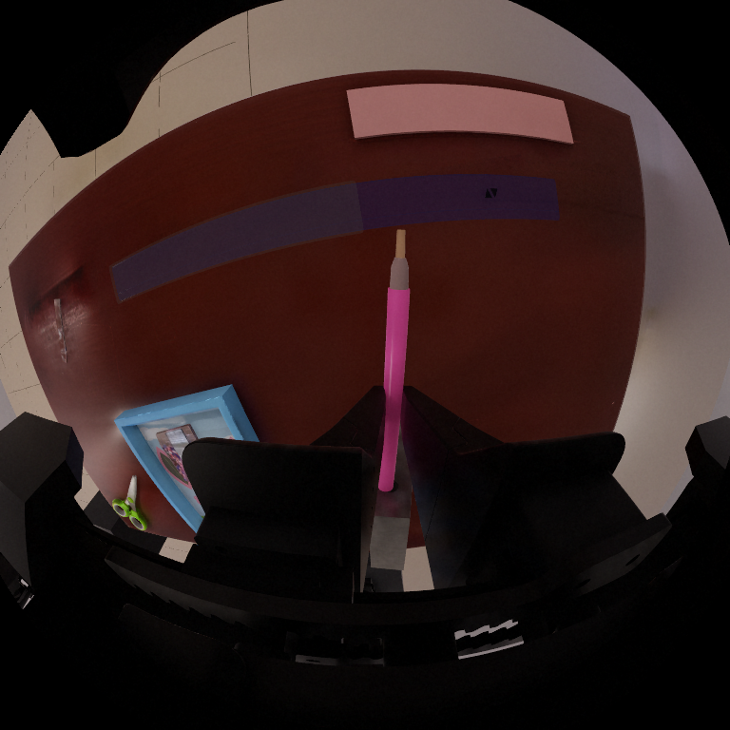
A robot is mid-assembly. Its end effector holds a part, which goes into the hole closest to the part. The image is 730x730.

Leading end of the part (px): (385, 486)
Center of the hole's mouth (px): (389, 486)
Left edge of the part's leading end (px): (377, 485)
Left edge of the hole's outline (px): (381, 486)
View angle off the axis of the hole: 43 degrees
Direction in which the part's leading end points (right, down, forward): [-0.02, 0.91, 0.41]
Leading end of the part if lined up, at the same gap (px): (389, 483)
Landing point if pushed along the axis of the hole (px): (385, 489)
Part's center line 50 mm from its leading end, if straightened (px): (385, 393)
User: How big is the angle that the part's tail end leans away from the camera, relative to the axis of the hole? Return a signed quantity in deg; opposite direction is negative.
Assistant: -1
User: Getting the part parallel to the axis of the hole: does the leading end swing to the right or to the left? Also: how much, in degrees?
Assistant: Right, 3 degrees
